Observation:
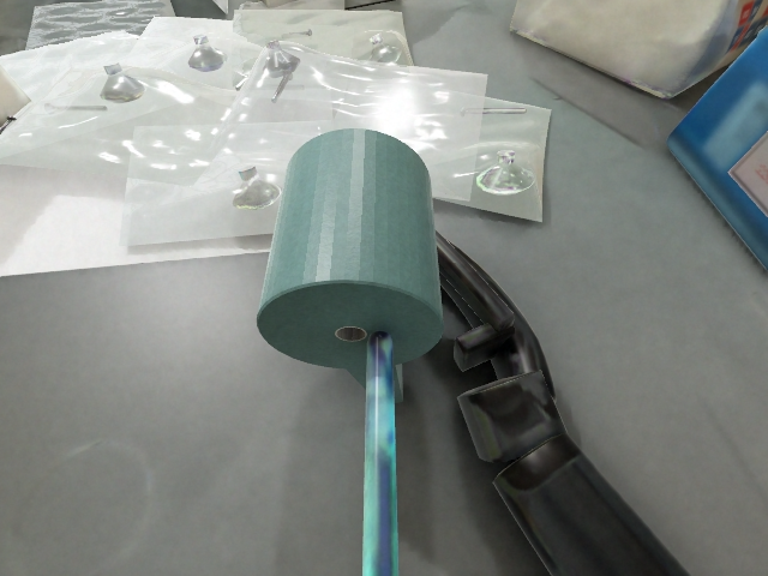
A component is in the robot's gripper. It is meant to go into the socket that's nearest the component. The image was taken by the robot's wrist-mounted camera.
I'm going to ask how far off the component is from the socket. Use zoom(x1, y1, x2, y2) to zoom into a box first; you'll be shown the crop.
zoom(310, 290, 450, 430)
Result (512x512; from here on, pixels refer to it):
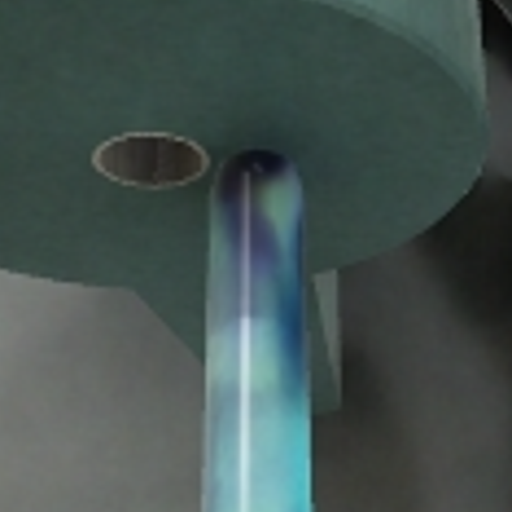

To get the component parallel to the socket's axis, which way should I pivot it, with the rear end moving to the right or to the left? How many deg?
0°

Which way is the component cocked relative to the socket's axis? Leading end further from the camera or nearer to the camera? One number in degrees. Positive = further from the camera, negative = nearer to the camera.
+5

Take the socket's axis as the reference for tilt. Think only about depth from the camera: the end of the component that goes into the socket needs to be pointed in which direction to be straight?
Toward the camera

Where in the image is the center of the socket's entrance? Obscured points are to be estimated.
[151, 161]

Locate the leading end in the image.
[256, 168]

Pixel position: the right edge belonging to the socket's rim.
[204, 162]

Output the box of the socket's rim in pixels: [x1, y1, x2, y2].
[98, 135, 204, 184]

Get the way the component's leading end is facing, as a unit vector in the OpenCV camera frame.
[-0.01, -0.78, 0.63]

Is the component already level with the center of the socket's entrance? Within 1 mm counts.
yes

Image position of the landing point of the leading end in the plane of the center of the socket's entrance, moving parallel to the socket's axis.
[256, 161]

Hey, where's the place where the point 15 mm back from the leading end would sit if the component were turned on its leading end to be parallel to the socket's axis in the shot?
[254, 356]

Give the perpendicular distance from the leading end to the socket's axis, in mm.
8
